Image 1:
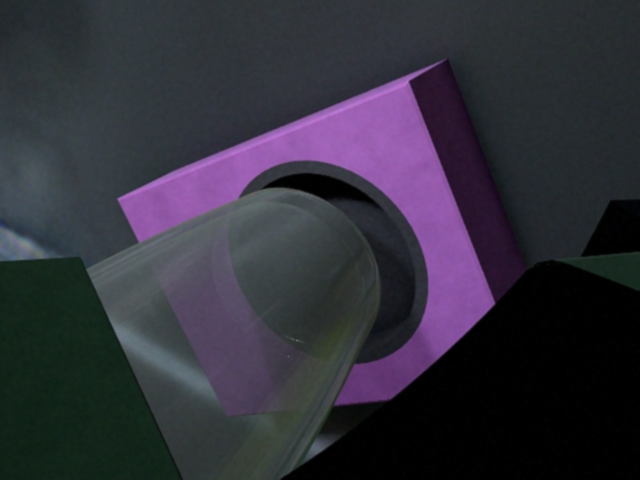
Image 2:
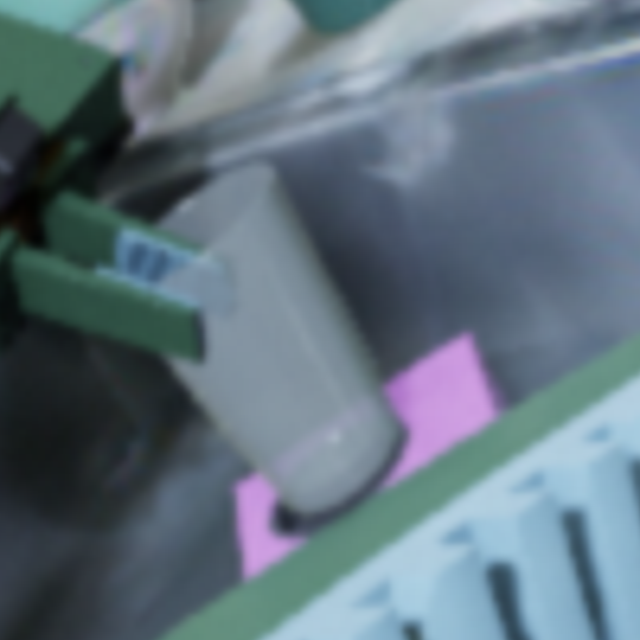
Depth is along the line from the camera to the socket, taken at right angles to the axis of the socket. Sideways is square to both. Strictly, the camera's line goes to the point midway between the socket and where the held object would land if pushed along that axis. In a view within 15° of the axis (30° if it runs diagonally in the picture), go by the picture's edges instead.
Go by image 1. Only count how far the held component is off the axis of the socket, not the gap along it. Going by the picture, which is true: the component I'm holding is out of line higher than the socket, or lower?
higher
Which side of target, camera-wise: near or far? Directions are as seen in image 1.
Far.
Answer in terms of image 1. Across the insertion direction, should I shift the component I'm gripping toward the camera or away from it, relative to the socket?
I should shift it toward the camera.
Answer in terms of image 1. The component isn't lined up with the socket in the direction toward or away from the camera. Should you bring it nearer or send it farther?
Nearer
